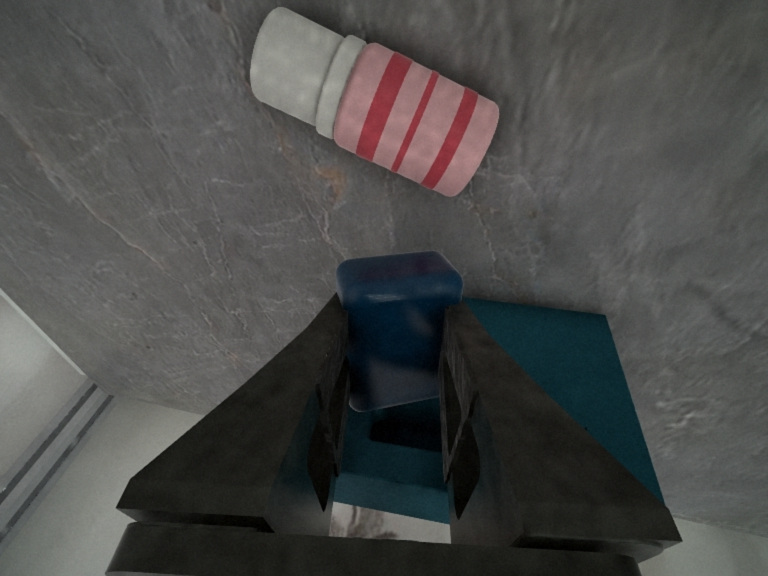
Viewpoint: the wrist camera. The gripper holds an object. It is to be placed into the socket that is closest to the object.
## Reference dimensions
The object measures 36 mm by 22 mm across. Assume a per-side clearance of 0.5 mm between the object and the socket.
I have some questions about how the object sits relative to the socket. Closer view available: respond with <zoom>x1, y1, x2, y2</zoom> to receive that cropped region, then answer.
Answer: <zoom>250, 230, 550, 530</zoom>
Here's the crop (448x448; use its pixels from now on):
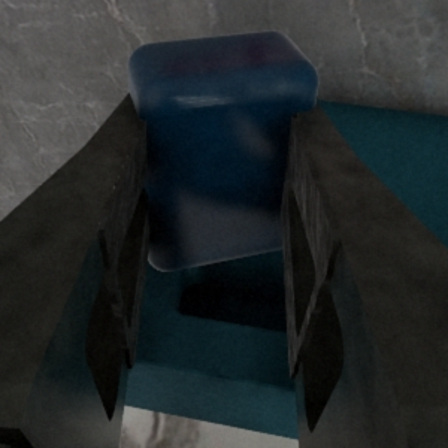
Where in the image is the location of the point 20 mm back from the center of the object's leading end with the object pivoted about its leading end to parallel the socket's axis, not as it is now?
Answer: (217, 186)
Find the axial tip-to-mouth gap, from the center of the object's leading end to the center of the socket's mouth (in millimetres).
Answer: 17.3
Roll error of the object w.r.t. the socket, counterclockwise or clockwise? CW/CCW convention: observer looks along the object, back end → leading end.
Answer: Counterclockwise
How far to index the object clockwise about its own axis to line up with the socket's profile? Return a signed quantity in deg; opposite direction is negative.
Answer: 25
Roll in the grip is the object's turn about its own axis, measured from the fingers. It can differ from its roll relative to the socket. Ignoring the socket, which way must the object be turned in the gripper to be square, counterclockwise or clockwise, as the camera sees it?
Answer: It must be turned clockwise in the gripper.
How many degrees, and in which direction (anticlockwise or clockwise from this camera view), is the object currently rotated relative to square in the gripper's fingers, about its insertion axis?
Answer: 18°, anticlockwise
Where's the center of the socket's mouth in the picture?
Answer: (243, 280)
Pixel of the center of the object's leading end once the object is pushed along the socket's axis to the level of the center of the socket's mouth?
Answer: (213, 269)
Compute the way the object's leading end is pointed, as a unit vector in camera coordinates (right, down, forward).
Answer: [-0.01, 0.86, 0.51]
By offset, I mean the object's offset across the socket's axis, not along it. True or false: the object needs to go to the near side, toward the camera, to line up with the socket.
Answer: True
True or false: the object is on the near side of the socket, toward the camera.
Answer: False
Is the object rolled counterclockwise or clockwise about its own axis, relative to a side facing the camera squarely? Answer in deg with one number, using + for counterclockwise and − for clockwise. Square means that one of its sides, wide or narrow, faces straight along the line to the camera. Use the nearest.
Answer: 18
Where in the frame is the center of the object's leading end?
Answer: (215, 234)
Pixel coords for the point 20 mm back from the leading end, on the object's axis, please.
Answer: (217, 169)
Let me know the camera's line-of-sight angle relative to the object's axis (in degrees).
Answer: 45
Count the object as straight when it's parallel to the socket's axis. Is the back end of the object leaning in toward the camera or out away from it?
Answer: away
